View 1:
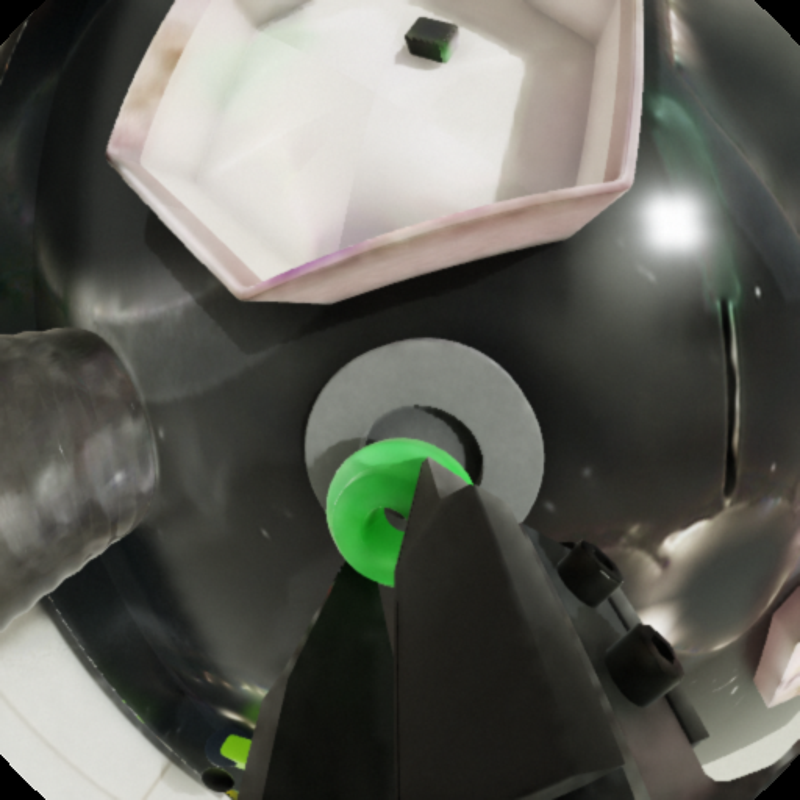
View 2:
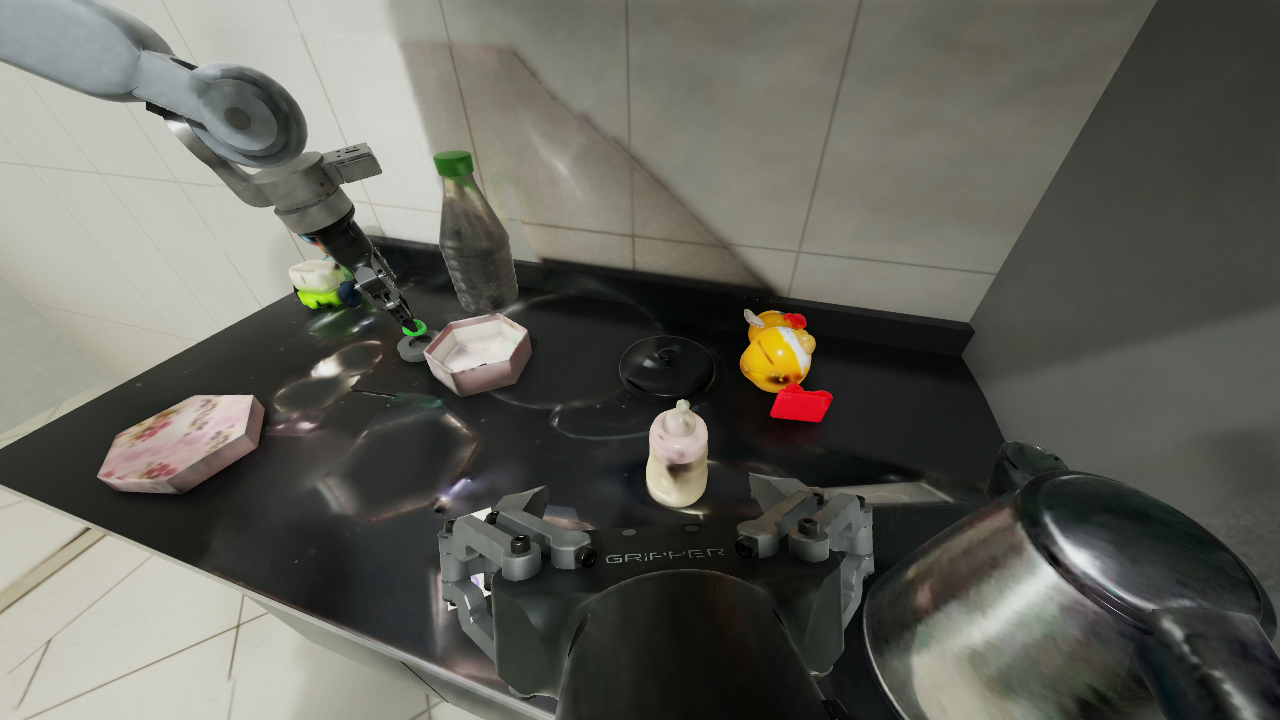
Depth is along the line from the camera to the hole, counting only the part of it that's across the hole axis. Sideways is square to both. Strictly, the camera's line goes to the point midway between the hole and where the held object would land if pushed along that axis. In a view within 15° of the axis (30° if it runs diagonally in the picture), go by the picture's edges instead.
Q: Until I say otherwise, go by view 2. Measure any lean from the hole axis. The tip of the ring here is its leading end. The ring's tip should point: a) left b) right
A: b

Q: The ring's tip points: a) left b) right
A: a

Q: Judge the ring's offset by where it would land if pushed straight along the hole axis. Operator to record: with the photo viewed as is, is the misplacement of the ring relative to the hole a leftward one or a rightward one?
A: Leftward

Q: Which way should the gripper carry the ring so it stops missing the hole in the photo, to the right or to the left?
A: It should carry it to the right.
